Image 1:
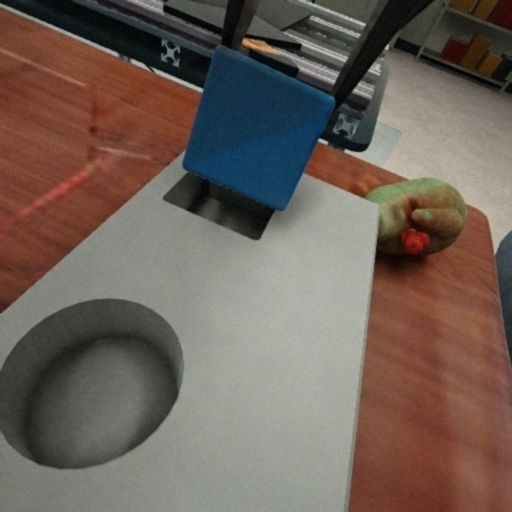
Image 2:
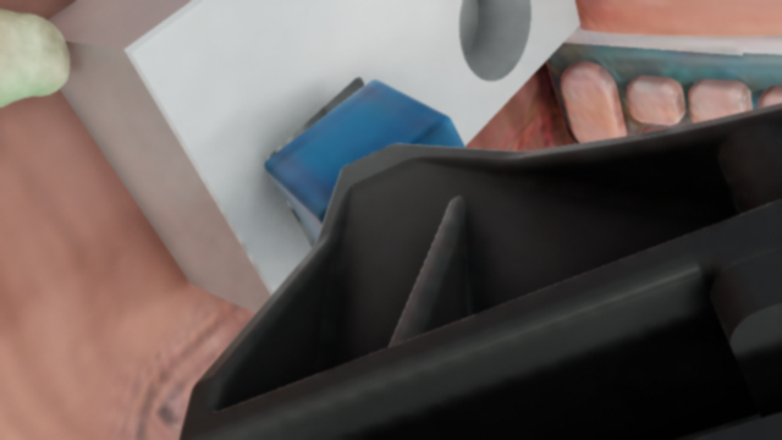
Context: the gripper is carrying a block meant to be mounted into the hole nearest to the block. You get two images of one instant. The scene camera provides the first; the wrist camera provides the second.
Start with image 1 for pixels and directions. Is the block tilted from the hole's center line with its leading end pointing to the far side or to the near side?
Near side

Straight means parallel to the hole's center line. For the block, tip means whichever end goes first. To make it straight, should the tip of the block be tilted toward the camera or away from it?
The tip should be tilted 18° away from the camera.

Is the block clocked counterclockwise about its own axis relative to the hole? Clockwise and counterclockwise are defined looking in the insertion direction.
Yes

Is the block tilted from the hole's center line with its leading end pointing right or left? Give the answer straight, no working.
Left

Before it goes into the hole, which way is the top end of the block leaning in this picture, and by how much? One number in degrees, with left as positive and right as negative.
-7°

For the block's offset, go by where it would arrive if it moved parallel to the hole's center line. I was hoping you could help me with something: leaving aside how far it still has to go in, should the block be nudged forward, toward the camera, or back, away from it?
forward

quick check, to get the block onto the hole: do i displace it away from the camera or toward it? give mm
toward the camera, 0.7 mm
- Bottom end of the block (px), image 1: (241, 178)
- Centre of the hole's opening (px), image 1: (229, 192)
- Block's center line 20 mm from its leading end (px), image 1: (265, 115)
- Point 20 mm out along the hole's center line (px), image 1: (242, 136)
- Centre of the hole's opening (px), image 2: (340, 171)
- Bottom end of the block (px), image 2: (351, 171)
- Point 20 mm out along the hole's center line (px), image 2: (405, 187)
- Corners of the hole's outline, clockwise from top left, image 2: (264, 159), (360, 74), (404, 181), (321, 267)
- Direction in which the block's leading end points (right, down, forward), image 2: [-0.47, -0.37, 0.80]
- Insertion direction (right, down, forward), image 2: [-0.72, -0.21, 0.66]
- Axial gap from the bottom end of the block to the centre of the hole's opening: 0.0059 m
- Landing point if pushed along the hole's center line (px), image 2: (333, 167)
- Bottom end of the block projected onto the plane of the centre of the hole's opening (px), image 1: (237, 193)

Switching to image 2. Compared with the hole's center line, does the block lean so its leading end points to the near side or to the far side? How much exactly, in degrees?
15 deg to the far side

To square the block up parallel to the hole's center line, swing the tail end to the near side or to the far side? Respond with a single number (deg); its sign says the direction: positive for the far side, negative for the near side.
15

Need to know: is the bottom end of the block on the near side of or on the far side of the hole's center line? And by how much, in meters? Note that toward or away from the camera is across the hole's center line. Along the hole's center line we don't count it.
0.0027 m to the near side
